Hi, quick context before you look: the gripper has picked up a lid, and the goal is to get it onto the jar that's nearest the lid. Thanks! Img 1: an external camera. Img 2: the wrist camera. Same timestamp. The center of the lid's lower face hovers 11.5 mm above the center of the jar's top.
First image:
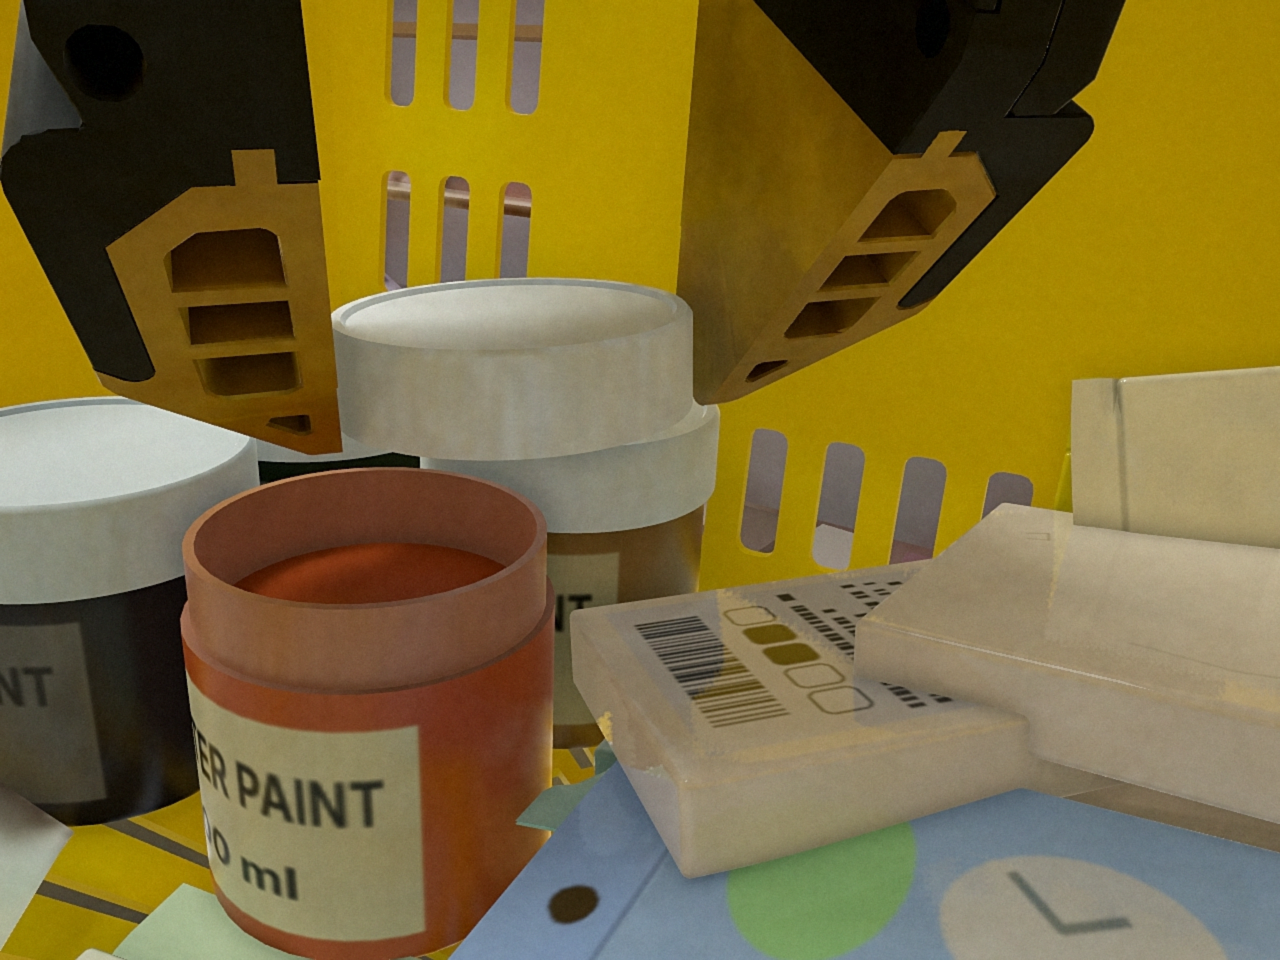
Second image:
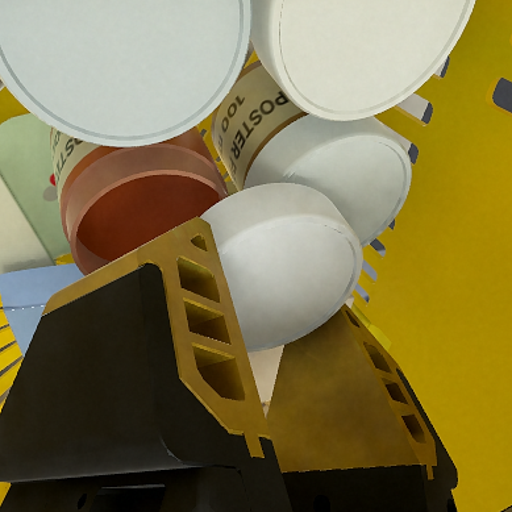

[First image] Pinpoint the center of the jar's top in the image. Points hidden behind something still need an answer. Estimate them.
[371, 527]

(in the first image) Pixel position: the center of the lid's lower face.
[516, 404]

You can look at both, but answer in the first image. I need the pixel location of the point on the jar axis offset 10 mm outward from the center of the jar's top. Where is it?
[367, 459]

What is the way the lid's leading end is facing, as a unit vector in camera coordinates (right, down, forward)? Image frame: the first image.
[0.01, 0.94, 0.35]

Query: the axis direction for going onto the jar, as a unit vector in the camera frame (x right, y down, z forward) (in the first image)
[-0.04, 0.93, 0.35]

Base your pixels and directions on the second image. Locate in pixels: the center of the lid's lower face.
[260, 258]

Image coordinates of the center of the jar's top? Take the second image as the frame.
[157, 239]

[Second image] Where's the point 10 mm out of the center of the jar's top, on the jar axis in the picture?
[165, 262]

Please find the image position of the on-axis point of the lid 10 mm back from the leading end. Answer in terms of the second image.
[271, 280]

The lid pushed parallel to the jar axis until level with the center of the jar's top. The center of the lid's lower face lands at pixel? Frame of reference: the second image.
[247, 233]

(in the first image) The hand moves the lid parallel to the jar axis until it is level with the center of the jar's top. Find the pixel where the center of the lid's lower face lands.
[516, 474]

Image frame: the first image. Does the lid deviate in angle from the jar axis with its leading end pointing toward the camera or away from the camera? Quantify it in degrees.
1° toward

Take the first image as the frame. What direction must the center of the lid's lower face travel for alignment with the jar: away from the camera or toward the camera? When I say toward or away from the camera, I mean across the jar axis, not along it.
Toward

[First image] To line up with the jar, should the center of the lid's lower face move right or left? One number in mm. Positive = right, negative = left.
-21.2
